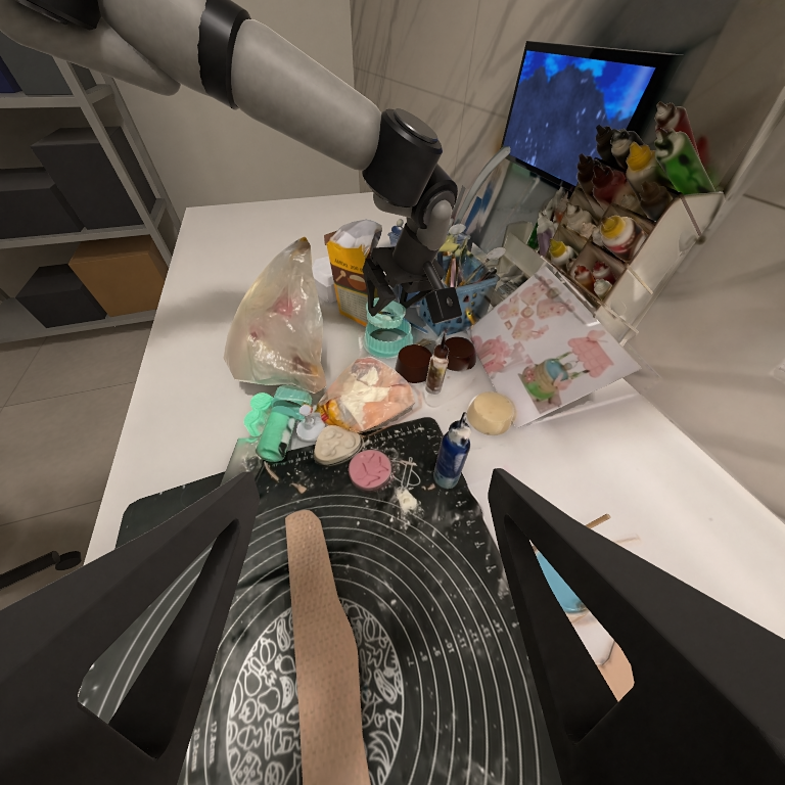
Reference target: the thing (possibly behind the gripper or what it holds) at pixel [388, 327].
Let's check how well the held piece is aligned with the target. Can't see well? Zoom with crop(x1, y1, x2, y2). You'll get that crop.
crop(310, 280, 420, 390)
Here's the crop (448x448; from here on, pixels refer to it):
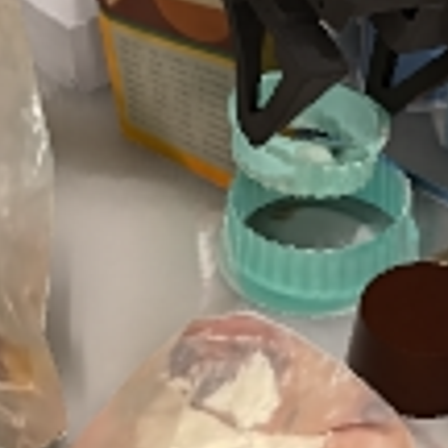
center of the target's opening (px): (319, 192)
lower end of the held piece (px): (302, 160)
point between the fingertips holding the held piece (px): (312, 124)
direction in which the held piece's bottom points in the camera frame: [-0.16, 0.74, 0.66]
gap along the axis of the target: 9 mm
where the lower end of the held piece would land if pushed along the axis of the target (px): (302, 177)
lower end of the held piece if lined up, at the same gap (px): (319, 174)
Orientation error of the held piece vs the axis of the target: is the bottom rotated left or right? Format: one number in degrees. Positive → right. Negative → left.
-8
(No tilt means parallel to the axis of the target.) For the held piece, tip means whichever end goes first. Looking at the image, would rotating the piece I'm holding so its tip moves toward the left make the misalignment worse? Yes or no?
Yes
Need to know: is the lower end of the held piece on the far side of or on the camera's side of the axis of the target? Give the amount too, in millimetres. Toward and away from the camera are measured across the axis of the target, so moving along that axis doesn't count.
Unclear from this view: probably between 4 mm to the far side and 16 mm to the far side. A closer look or another angle would help.
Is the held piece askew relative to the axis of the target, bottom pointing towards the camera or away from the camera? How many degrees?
7 deg towards
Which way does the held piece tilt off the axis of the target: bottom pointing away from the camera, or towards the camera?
towards
